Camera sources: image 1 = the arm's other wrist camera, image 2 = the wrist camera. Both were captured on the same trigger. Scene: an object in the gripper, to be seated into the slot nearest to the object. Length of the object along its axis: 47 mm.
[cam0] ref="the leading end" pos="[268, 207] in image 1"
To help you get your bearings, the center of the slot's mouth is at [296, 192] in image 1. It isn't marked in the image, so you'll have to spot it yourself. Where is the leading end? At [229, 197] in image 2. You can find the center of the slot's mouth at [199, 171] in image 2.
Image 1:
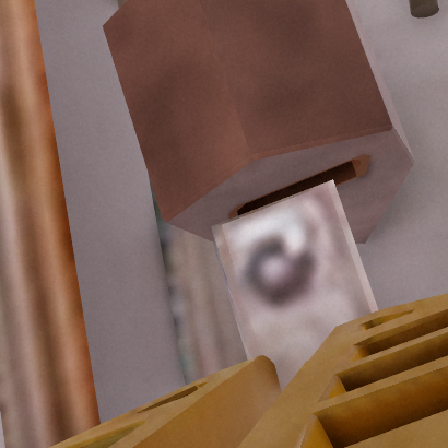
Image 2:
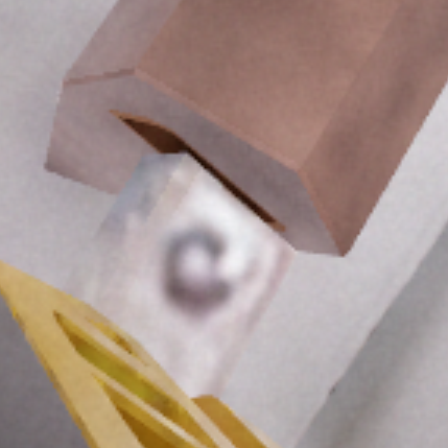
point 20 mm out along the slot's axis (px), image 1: [348, 341]
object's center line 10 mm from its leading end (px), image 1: [294, 288]
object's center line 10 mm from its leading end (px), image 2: [176, 290]
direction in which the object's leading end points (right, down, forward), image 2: [0.48, -0.82, 0.31]
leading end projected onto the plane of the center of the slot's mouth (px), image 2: [250, 162]
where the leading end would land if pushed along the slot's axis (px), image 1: [258, 176]
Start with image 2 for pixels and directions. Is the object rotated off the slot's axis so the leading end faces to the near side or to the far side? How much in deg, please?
far side, 4 degrees
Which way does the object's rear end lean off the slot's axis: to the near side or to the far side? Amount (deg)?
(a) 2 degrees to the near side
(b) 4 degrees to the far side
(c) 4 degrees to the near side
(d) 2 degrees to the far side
c
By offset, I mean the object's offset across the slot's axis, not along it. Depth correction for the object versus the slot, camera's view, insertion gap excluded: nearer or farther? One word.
farther
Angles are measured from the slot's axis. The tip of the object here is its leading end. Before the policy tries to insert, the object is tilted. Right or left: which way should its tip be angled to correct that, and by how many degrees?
Right, 2 degrees
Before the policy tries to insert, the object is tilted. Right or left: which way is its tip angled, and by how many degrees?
Left, 2 degrees
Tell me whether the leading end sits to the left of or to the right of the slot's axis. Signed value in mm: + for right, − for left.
4
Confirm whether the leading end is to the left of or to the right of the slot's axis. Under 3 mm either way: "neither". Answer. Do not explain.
right
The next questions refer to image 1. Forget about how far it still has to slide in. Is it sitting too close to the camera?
Yes
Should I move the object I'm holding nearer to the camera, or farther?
I should move it farther.
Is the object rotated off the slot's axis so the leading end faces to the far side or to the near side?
far side
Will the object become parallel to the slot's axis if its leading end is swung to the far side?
no
